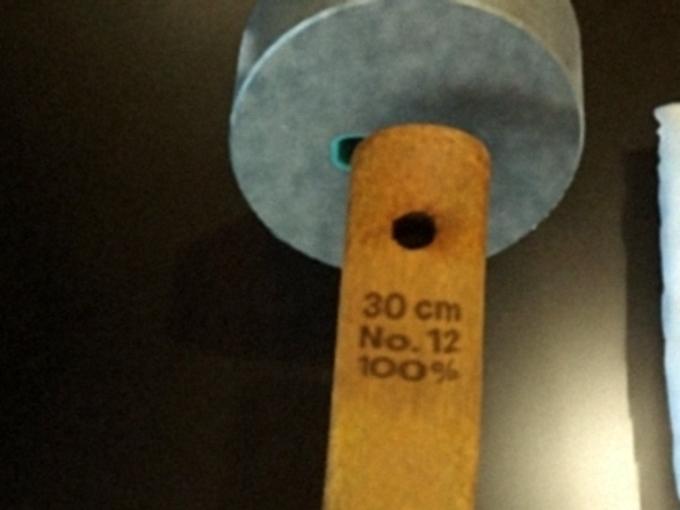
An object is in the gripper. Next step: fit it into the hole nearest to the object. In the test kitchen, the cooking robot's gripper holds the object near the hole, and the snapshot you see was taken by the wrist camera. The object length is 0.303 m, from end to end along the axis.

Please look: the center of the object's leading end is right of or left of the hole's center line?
right
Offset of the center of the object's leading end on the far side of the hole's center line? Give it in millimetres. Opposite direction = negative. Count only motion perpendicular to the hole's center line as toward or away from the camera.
-11.5
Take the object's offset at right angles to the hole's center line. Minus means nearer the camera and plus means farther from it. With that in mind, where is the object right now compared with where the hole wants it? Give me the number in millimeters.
-11.5 mm
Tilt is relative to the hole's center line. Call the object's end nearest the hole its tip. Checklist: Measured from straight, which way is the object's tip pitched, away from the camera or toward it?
The tip is pitched 7° toward the camera.
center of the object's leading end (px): (421, 138)
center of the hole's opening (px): (402, 155)
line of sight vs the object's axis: 49°
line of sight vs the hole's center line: 42°
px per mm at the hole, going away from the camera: 4.5
